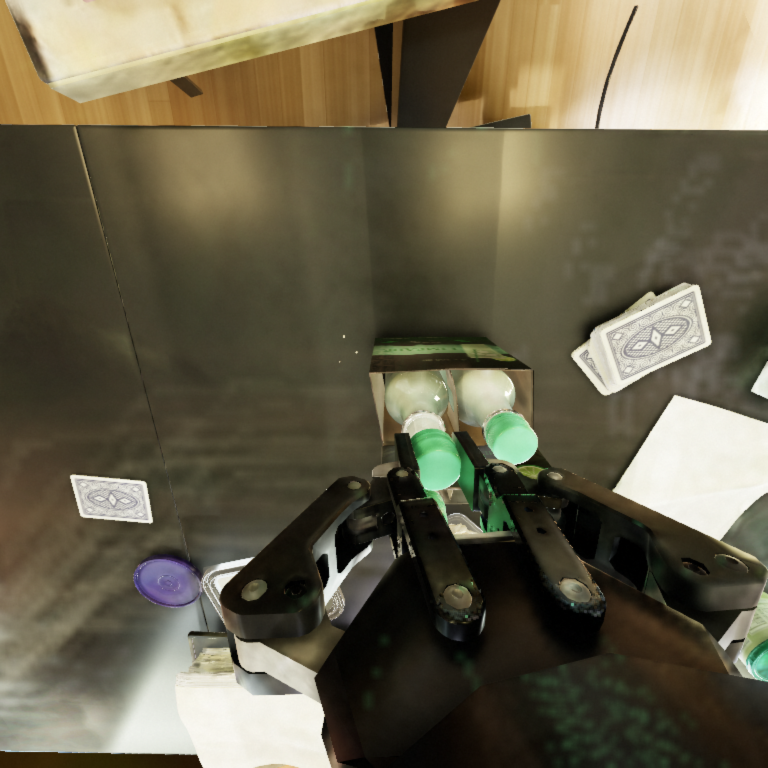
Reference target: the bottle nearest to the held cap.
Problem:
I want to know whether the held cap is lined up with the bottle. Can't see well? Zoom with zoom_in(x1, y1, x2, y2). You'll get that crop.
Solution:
zoom_in(390, 380, 500, 490)
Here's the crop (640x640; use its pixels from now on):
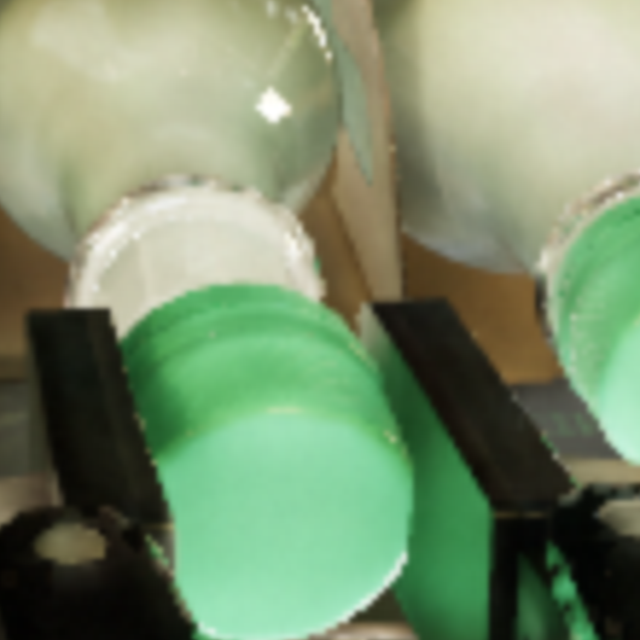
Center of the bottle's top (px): (209, 377)
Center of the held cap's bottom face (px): (231, 399)
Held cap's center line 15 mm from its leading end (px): (263, 506)
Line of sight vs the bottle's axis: 31 degrees
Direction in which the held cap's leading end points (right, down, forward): [-0.05, -0.41, 0.91]
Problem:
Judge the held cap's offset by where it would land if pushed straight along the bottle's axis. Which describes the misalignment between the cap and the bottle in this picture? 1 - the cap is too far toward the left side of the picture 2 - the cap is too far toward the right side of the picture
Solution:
2
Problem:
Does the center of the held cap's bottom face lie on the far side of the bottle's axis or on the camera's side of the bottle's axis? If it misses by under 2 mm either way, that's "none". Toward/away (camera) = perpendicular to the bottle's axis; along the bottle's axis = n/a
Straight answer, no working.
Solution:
Camera's side
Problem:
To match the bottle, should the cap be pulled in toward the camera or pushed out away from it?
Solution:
Pushed out
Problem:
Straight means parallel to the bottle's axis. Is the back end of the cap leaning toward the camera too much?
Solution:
No
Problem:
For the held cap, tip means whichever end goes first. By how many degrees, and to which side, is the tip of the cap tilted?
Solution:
3° to the left
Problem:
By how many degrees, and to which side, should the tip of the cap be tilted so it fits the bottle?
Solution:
3° to the right
